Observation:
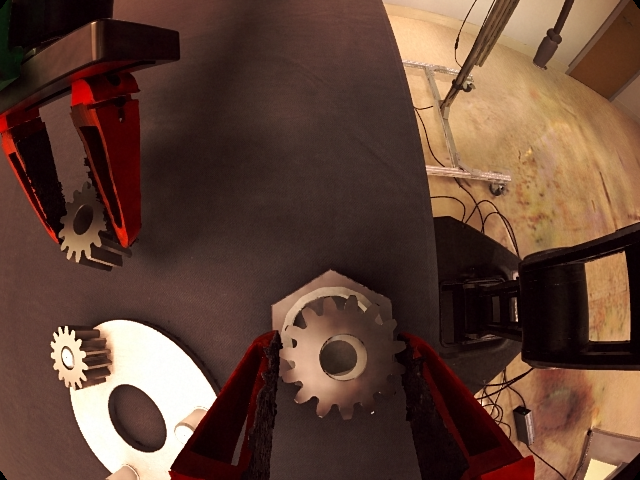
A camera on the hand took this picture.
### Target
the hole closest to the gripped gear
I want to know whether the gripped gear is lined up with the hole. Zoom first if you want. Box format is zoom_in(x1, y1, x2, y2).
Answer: zoom_in(230, 240, 420, 430)
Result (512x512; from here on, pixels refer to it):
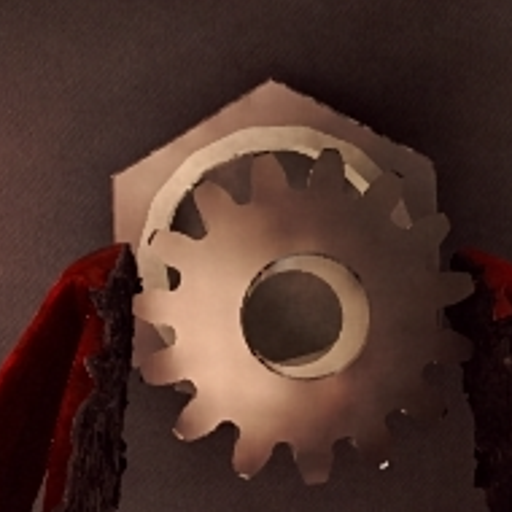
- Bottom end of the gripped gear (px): x=293, y=318
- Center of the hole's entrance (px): x=279, y=264
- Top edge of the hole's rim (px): x=279, y=144
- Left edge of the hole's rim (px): x=157, y=263
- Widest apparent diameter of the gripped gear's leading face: 275 px
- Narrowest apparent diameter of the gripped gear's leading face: 264 px
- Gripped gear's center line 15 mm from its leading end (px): x=300, y=317
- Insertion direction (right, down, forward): [-0.02, 0.25, 0.97]
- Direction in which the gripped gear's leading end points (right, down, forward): [0.00, 0.43, 0.90]
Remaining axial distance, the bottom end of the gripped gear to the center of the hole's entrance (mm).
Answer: Hard to tell when looking along the axis: probably 12 to 27 mm. A side view would settle it.
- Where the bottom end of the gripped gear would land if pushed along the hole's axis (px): x=282, y=299
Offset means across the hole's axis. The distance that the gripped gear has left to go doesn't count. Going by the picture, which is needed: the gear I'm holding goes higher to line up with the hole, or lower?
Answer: higher
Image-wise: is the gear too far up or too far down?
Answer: Too far down
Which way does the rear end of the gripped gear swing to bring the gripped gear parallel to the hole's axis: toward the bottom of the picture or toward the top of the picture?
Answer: Down
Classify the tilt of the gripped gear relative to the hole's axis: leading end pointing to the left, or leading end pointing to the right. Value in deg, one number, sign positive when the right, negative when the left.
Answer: 1
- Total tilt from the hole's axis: 11°
